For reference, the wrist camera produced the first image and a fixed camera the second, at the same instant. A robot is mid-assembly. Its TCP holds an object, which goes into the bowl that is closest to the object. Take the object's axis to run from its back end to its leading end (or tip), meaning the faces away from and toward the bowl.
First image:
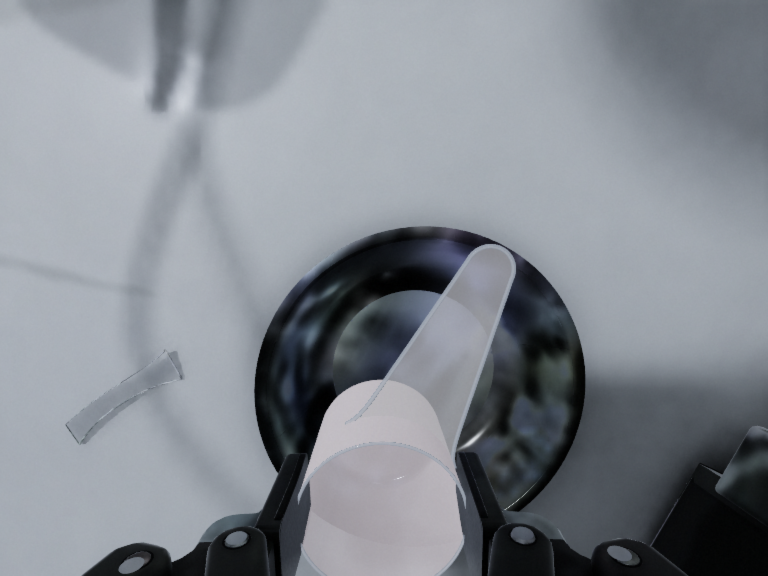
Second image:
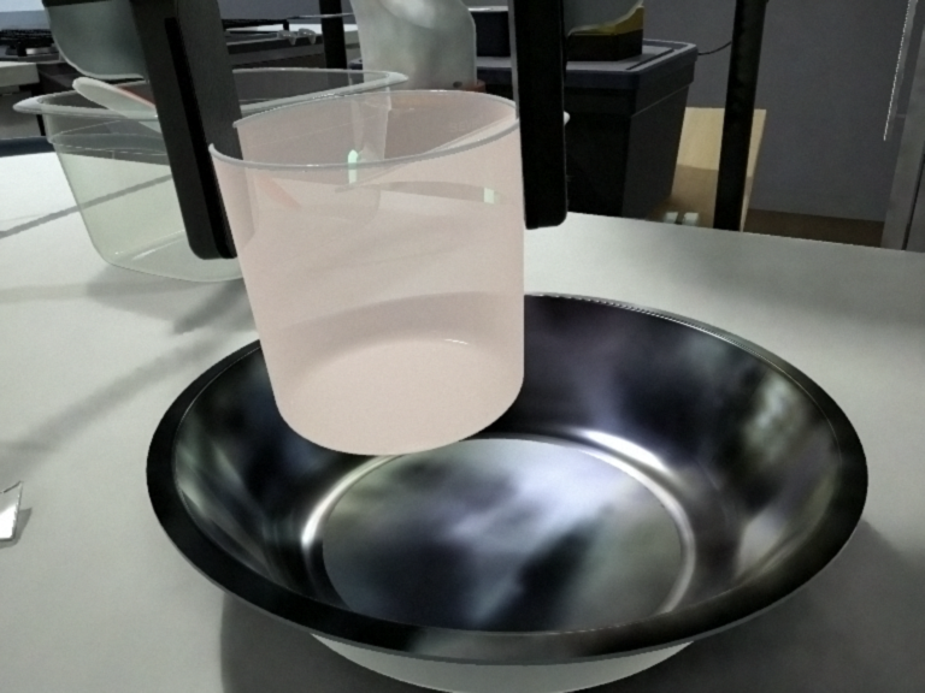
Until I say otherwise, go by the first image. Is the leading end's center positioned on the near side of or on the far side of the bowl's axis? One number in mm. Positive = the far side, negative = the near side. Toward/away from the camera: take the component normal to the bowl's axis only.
+6.0
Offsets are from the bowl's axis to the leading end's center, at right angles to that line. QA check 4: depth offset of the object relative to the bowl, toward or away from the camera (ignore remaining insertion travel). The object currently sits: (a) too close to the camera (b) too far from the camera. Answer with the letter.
b
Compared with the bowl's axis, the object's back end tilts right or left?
left
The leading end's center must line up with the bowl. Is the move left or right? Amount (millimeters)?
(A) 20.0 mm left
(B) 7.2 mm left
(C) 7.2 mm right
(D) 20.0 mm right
D
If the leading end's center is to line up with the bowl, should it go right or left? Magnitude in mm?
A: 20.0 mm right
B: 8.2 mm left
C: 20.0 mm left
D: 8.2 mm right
A
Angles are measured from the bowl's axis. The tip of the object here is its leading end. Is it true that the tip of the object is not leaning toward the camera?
No
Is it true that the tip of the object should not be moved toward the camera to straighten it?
Yes
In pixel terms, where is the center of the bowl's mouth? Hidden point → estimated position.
(424, 394)
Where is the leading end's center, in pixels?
(380, 431)
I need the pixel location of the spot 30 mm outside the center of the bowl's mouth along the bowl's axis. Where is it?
(438, 427)
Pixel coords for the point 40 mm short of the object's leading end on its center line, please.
(381, 502)
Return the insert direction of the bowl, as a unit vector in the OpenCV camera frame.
[-0.07, -0.14, 0.99]
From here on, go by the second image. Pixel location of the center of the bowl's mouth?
(499, 405)
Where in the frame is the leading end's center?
(402, 390)
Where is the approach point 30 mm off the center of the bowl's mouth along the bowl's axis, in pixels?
(499, 259)
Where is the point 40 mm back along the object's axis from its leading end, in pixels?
(374, 173)
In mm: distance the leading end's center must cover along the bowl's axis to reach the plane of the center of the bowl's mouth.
9.0 mm
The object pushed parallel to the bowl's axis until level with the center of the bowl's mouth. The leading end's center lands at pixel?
(404, 433)
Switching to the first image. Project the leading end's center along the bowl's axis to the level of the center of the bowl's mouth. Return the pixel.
(379, 421)
